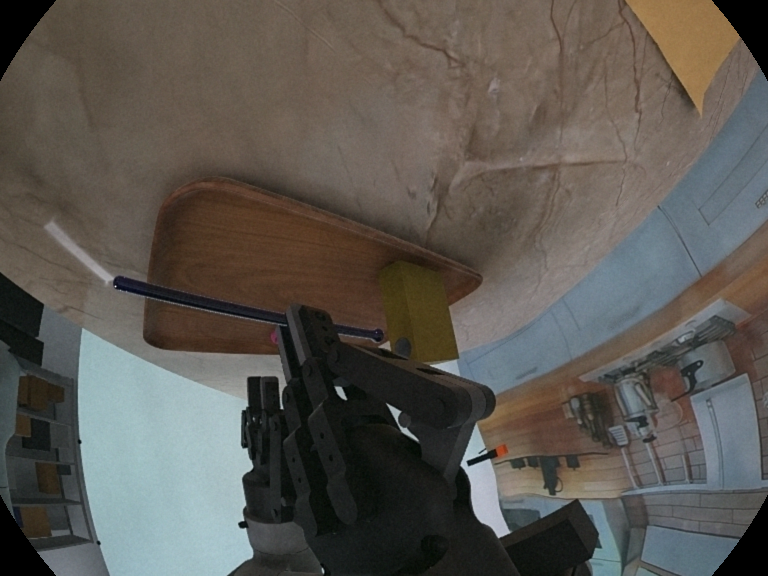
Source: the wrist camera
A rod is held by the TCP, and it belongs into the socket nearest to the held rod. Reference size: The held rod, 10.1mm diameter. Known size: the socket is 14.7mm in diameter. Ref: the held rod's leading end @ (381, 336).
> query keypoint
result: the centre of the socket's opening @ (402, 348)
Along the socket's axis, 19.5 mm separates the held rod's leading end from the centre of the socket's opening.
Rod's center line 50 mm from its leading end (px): (321, 326)
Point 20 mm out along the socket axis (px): (383, 348)
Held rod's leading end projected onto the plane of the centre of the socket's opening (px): (400, 336)
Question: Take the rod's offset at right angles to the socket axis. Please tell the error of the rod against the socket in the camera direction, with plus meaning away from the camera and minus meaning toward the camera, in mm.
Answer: +2.7 mm
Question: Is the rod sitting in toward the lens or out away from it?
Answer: out
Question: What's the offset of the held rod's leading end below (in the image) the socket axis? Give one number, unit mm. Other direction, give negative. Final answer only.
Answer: -8.6
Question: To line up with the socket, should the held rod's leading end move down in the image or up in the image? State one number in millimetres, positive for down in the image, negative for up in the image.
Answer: 8.6
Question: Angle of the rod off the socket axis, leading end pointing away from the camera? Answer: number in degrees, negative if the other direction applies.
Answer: 1
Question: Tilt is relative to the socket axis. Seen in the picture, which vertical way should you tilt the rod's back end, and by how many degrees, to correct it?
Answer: Down, 5°
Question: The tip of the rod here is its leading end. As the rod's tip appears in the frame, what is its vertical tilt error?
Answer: Tip tilted down
